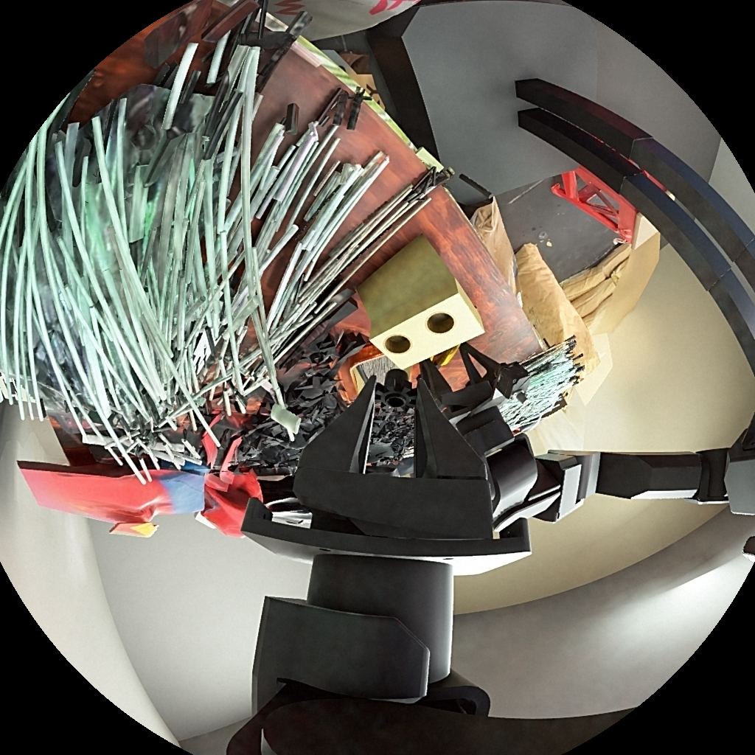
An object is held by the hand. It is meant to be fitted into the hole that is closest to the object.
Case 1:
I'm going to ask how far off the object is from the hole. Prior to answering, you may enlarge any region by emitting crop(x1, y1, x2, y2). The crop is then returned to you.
crop(340, 320, 460, 440)
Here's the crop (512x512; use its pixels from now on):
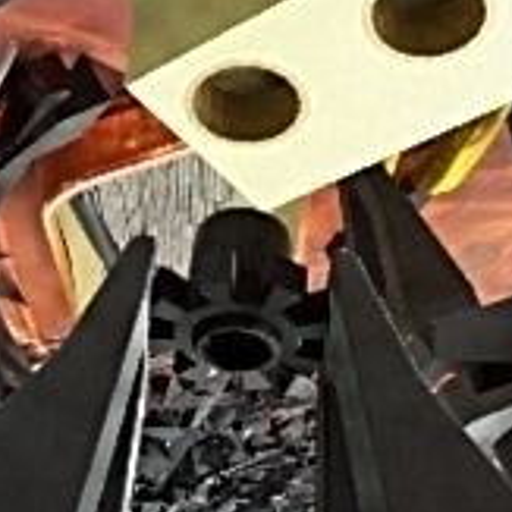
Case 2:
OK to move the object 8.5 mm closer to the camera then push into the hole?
Not yet. That move goes the wrong way. Move the object 8.5 mm farther from the camera. Then guide it straight in.
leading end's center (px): (243, 234)
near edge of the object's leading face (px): (244, 202)
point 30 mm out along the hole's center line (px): (242, 247)
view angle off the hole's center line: 45°
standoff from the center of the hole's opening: 34.3 mm
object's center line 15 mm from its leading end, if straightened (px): (240, 321)
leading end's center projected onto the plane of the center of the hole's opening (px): (248, 67)
